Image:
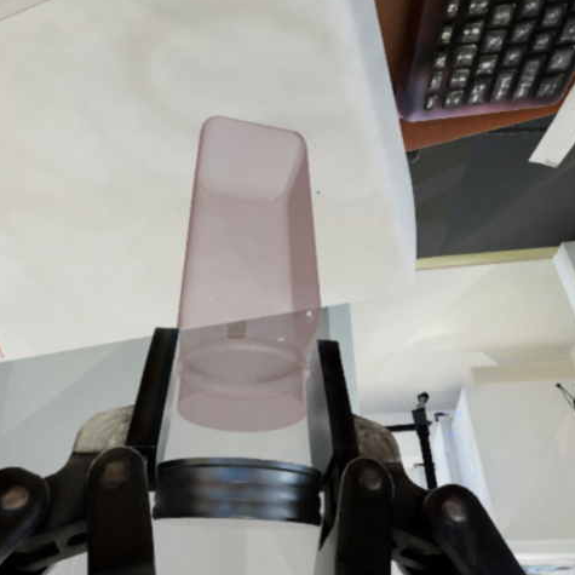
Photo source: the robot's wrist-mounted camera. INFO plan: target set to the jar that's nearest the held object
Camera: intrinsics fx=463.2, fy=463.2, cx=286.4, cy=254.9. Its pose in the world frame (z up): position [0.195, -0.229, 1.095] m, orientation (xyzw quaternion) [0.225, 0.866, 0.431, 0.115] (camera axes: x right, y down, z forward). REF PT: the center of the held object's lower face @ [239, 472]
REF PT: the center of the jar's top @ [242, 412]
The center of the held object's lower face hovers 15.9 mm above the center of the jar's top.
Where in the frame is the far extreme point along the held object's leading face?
[238, 483]
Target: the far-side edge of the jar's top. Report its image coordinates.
[241, 432]
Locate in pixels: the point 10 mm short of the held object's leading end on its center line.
[236, 515]
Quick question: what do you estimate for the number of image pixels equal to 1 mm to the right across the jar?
3.5
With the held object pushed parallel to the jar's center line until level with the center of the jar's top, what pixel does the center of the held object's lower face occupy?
[243, 412]
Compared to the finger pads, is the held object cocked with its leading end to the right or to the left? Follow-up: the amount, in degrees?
Right, 1°
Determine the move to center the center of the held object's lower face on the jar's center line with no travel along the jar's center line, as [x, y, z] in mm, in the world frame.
[0.4, 0.4, 0.0]
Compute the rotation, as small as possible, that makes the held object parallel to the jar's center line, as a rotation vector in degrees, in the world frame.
[3, -3, 0]
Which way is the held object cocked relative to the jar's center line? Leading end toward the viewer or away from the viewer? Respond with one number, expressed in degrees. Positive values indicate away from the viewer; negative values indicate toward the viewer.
-4
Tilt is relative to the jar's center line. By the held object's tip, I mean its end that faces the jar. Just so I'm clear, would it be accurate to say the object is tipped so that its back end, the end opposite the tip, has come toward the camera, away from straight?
No
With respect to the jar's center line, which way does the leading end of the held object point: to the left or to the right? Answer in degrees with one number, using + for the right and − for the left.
1
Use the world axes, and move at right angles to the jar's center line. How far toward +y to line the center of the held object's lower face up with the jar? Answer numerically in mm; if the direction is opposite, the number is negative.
0
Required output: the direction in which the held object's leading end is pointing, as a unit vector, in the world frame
[-0.05, -0.05, -1.00]
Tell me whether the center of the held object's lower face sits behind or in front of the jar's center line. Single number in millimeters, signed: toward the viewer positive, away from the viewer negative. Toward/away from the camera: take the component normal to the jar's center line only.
1
